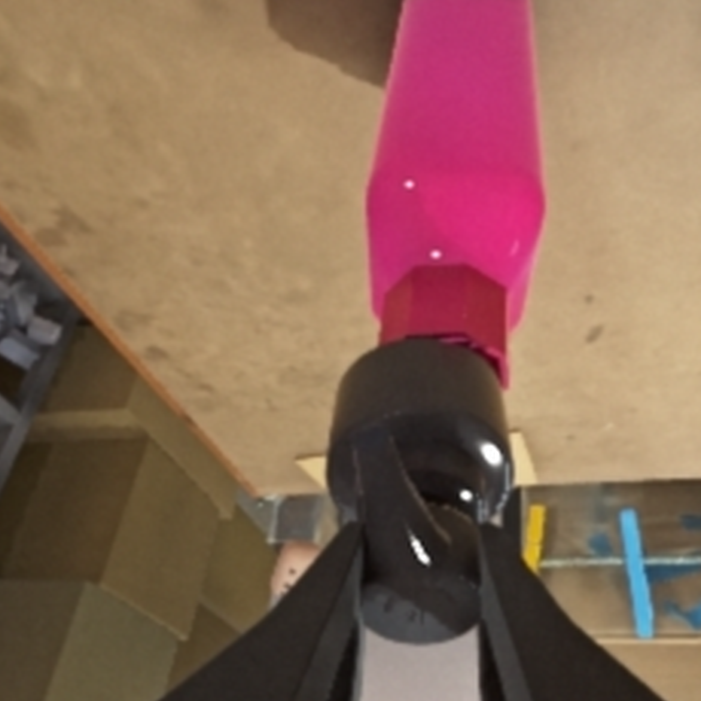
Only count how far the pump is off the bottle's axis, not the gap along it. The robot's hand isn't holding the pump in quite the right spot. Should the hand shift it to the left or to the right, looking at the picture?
It should shift it to the right.
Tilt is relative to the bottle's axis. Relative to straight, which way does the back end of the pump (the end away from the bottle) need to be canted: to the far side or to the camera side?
Far side
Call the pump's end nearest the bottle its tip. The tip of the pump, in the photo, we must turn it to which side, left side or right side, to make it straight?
right
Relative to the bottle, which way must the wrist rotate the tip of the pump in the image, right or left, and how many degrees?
Right, 4 degrees
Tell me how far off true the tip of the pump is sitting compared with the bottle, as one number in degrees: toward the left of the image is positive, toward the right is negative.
4°
